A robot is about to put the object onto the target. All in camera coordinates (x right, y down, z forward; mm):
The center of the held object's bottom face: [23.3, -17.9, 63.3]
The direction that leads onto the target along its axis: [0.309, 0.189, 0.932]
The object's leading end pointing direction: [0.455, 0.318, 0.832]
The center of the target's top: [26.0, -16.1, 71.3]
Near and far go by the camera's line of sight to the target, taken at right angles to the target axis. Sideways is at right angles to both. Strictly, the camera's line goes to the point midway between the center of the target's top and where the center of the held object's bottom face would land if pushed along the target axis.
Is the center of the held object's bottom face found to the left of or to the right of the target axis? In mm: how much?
0.1 mm left
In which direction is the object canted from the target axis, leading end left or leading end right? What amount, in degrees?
10.3° right
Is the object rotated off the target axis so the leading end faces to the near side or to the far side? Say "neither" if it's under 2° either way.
Near side
